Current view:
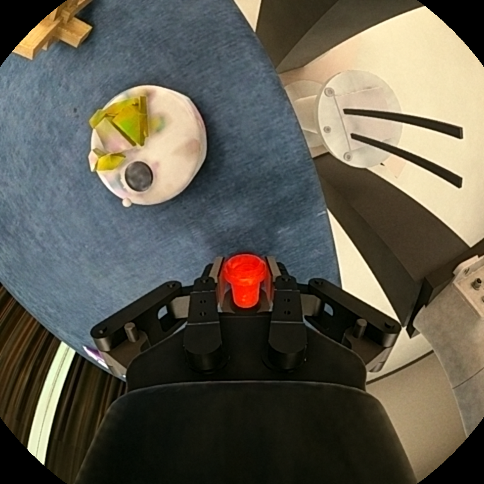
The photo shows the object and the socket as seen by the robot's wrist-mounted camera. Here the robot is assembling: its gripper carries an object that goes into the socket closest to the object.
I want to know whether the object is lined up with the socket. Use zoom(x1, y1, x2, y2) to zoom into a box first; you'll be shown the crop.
zoom(220, 230, 320, 330)
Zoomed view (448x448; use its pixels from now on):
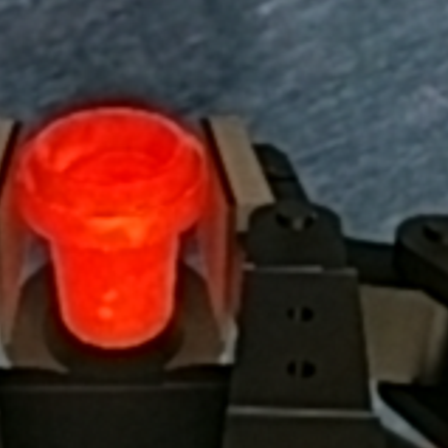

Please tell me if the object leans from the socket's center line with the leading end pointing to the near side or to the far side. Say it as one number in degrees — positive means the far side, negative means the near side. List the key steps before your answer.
Leading end at (117, 316)
30 mm back along its center line: (112, 173)
If it were straight, that would be at (113, 196)
The difference has a component of 25.2 px to the far side
At about 4.33 px/mm, that's 25.2 / 4.33 = 5.8 mm
Its tail end leans asin(5.8 / 30) = 11° that way, so its leading end points to the near side
=> -11

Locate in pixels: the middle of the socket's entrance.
(114, 325)

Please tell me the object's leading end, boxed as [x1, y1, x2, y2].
[64, 283, 169, 351]

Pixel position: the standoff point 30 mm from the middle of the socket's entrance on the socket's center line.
(109, 208)

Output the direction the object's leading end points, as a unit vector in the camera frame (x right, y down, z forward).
[0.04, 0.91, 0.41]

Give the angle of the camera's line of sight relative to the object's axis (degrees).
50°

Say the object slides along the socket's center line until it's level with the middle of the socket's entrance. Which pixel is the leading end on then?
(117, 323)
